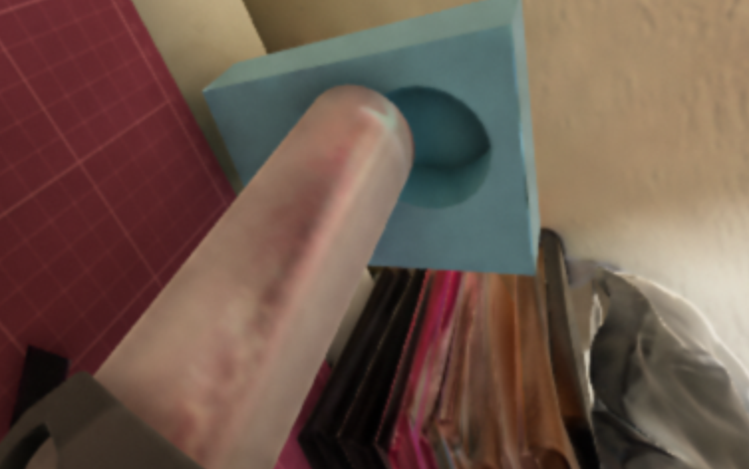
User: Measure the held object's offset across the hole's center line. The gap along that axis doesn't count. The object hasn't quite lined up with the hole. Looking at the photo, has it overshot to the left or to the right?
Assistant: It has overshot to the left.

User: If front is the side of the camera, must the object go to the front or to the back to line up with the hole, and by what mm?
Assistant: To the front, 5.2 mm.
